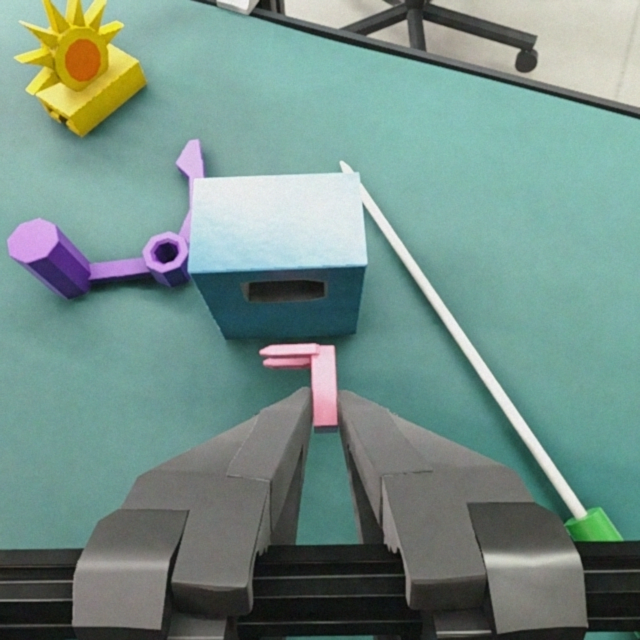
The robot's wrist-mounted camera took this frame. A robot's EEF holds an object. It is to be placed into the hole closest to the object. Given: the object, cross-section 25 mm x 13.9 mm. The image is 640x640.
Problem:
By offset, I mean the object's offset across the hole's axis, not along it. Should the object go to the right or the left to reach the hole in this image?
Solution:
The left

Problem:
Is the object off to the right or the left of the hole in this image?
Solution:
The right

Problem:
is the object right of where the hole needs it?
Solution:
yes

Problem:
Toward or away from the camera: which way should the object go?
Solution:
Toward the camera

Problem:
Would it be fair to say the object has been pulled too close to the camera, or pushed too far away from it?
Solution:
pushed

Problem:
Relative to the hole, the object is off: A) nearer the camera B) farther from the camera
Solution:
B

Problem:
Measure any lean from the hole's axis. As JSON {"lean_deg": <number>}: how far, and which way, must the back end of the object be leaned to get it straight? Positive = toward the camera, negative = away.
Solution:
{"lean_deg": -4}
